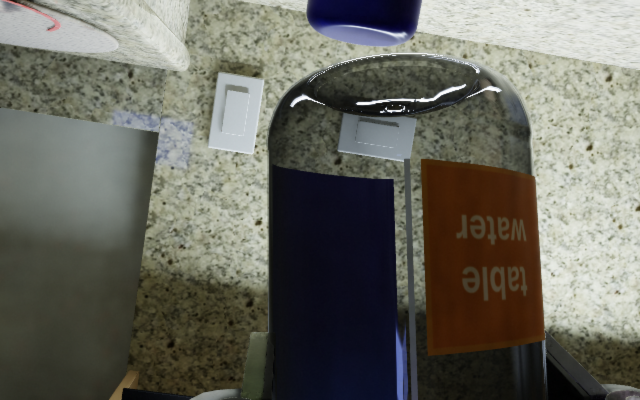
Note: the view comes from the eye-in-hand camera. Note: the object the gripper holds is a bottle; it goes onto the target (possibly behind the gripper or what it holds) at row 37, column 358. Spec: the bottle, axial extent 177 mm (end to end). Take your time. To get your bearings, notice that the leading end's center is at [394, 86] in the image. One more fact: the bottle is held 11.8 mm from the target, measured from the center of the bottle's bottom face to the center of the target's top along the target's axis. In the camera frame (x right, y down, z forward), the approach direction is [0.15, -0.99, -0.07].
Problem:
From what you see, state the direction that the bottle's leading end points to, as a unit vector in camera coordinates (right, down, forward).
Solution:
[-0.01, -0.99, 0.12]
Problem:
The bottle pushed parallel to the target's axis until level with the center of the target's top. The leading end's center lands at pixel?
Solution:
[401, 42]
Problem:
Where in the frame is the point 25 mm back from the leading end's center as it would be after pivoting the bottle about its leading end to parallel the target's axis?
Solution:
[380, 176]
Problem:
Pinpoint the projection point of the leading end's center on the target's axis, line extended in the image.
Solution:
[351, 80]
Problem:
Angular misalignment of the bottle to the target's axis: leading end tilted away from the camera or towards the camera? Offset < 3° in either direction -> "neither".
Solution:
Away
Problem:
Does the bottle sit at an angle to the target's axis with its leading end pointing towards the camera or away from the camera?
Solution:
Away
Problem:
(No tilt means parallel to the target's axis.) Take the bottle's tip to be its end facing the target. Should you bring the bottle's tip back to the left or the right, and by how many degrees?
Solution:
The right, 10°
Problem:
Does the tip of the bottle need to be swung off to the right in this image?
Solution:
Yes.
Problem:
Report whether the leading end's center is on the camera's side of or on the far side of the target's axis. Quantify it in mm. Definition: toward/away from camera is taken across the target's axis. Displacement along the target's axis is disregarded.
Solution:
1 mm to the camera's side
